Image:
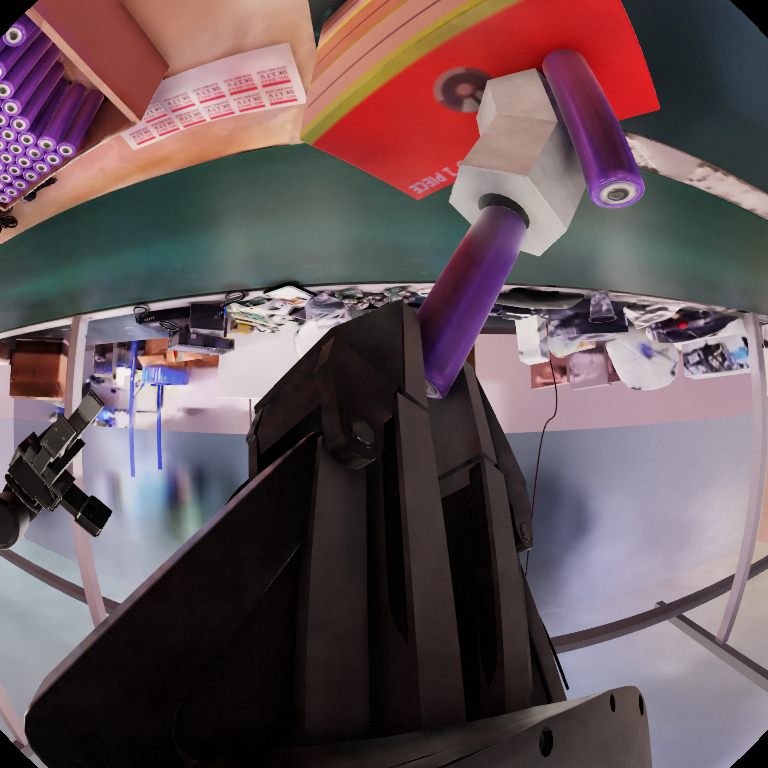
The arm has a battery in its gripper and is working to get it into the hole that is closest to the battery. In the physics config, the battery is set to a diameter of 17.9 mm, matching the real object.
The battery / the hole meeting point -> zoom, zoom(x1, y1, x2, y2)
zoom(360, 150, 640, 430)
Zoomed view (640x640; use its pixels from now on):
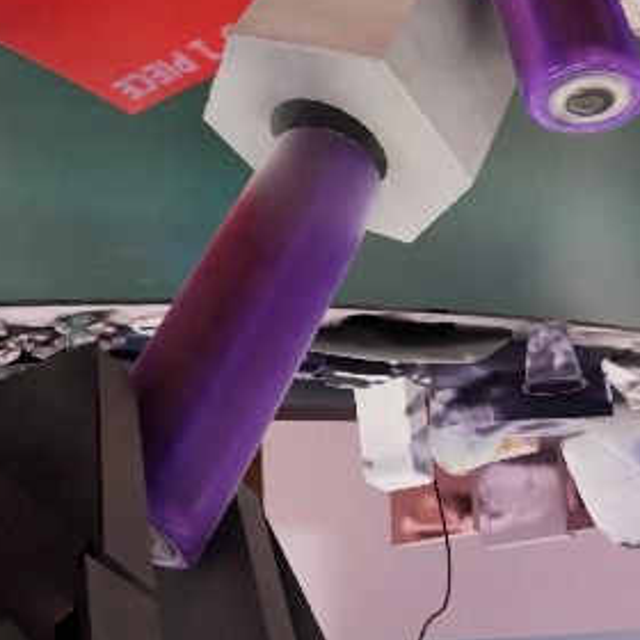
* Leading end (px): [326, 171]
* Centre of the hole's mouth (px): [328, 145]
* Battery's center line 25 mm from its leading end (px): [264, 283]
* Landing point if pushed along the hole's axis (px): [334, 157]
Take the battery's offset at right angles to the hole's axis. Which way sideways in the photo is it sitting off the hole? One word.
right
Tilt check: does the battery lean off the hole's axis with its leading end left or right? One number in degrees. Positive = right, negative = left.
-1
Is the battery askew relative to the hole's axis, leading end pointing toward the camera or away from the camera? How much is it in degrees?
12 degrees away
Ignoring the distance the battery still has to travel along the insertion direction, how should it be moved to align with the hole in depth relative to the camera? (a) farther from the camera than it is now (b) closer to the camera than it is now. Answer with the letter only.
b
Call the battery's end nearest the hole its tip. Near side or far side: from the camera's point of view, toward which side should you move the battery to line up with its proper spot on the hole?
Near side
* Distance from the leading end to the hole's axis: 2.5 mm
